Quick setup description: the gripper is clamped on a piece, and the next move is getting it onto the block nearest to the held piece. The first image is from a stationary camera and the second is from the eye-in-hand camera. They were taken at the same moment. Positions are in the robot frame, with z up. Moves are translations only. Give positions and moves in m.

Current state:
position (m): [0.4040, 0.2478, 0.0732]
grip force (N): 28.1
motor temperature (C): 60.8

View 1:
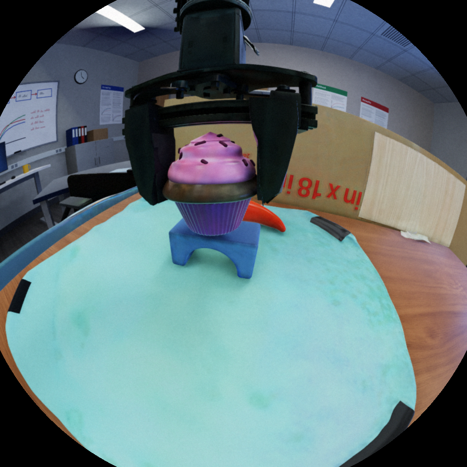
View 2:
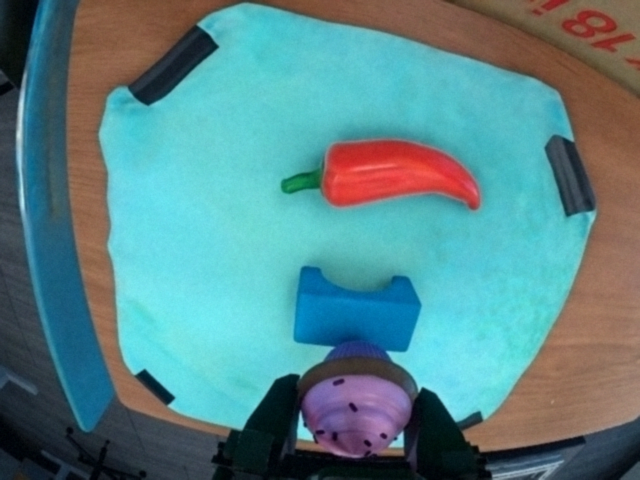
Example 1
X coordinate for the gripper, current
0.4040 m

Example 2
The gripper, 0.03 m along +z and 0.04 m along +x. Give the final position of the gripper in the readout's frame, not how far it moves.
[0.4440, 0.2478, 0.1032]
